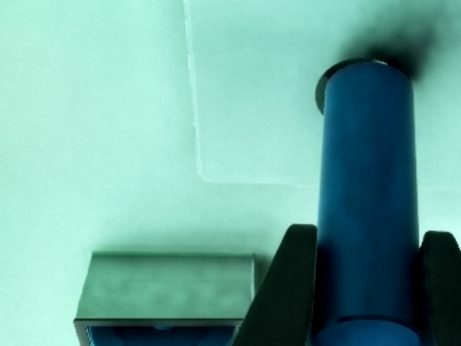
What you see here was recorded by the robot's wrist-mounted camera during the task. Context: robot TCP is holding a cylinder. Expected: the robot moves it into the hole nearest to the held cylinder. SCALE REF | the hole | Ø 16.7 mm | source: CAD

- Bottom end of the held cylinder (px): [369, 92]
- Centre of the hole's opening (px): [360, 95]
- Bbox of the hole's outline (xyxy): [316, 58, 405, 129]
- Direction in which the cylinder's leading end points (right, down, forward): [-0.03, -0.79, 0.61]
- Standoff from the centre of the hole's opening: 4 mm
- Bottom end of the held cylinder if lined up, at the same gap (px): [361, 107]
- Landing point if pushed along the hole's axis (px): [368, 80]
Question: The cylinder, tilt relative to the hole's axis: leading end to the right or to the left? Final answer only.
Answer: Right
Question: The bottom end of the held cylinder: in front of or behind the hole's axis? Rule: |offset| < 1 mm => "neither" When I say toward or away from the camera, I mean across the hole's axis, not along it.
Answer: In front
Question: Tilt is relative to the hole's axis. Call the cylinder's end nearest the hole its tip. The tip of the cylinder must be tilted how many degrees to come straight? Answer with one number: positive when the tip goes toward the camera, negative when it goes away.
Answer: -8°
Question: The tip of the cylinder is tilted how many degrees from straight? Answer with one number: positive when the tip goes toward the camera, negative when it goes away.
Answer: +8°
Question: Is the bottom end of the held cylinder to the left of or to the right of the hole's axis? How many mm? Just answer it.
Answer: Right, 2 mm
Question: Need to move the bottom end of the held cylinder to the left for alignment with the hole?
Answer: Yes
